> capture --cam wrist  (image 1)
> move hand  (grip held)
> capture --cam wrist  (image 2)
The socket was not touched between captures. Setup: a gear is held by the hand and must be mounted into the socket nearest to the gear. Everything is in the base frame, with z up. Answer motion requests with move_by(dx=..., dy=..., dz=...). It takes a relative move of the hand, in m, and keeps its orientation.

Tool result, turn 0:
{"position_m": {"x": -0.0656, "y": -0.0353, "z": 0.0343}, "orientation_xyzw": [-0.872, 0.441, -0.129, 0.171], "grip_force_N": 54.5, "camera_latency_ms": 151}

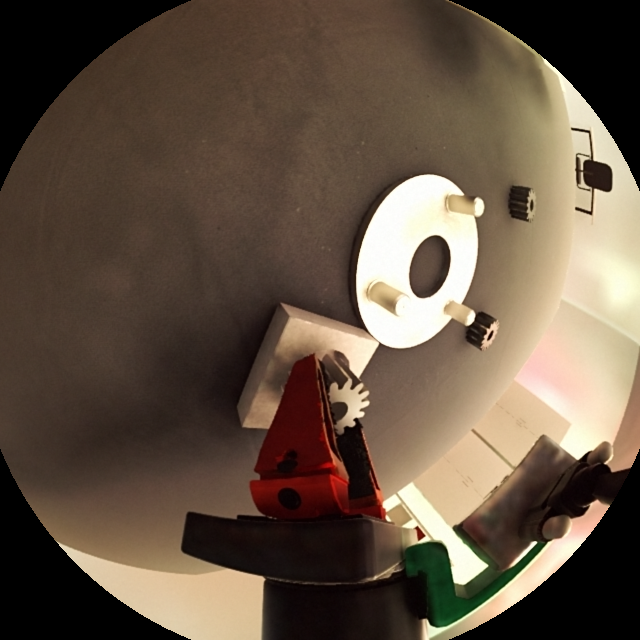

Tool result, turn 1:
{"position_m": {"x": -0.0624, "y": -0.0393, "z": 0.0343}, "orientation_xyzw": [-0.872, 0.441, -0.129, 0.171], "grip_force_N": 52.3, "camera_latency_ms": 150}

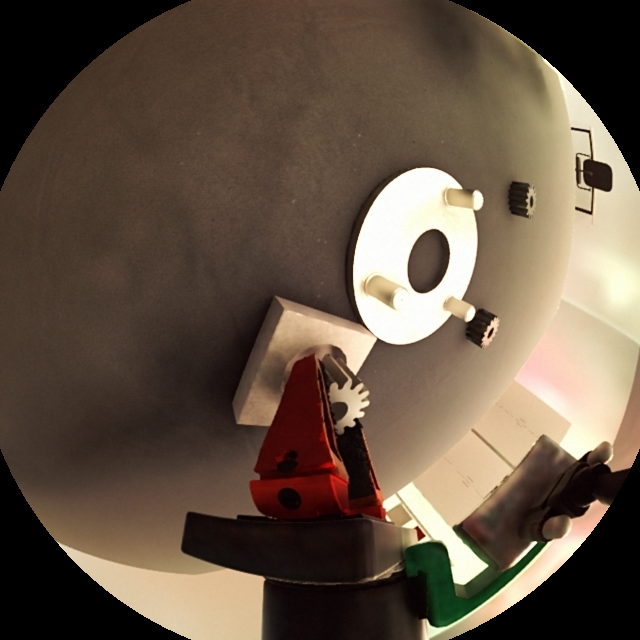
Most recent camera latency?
150 ms

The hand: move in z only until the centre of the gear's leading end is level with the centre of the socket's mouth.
move_by(dx=0.0000, dy=0.0000, dz=-0.0071)
